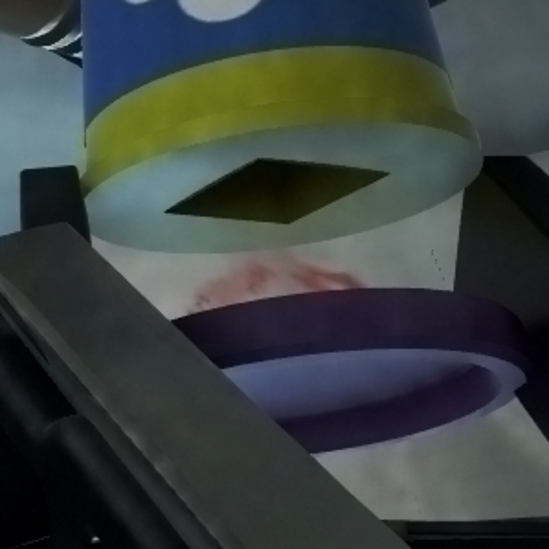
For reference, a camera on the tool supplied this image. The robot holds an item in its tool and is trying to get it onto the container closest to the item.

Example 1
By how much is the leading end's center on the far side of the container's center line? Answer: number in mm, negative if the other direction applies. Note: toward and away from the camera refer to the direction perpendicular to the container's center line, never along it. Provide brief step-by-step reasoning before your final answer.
Leading end at [289, 363], container at [275, 196]
Gap along the axis ≈ 20.1 mm
Pushed straight on, it lands at [266, 199]
Its miss has a component of 1.4 px away from the camera
Scale that way ≈ 2.47 px/mm
Offset = 1.4 / 2.47 = 0.6 mm
Answer: 0.6
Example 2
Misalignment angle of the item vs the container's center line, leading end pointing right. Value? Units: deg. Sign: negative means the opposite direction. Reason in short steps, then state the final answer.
Leading end at [289, 363]
10 mm back along its center line: [303, 448]
If it were straight, that would be at [302, 450]
The difference has a component of 1.9 px right
At about 9.02 px/mm, that's 1.9 / 9.02 = 0.2 mm
Its tail end leans asin(0.2 / 10) = 1° that way, so its leading end points left
Answer: -1
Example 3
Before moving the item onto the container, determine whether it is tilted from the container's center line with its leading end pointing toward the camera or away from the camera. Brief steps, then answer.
If it were straight, the item would be seen about 79° from end-on
It's seen about 75° from end-on
Its tail end leans 79 - 75 = 4° toward the camera, so its leading end points away from the camera
Answer: away
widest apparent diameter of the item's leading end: 456 px
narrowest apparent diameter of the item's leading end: 120 px
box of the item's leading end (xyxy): [69, 286, 522, 421]
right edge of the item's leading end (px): [522, 332]
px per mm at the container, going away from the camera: 2.5
